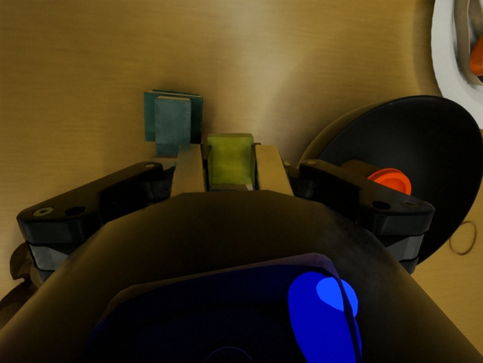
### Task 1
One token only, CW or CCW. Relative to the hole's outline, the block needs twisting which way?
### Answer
CCW
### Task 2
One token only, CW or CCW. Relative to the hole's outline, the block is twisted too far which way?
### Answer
CW
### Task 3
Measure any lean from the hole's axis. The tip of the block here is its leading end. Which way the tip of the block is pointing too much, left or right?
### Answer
It points too much to the right.
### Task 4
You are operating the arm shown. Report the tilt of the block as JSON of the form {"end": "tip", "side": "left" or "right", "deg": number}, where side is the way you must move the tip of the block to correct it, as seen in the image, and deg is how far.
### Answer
{"end": "tip", "side": "left", "deg": 5}
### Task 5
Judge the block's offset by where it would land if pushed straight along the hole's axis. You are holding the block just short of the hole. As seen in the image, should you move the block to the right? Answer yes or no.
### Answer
No
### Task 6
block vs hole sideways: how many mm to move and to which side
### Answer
10 mm, left
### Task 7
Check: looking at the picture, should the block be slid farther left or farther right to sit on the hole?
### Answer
Farther left
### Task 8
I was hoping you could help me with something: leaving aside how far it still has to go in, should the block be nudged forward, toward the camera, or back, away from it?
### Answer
forward
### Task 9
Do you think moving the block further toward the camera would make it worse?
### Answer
No
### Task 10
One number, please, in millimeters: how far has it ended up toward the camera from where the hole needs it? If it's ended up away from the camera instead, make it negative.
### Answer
-10 mm
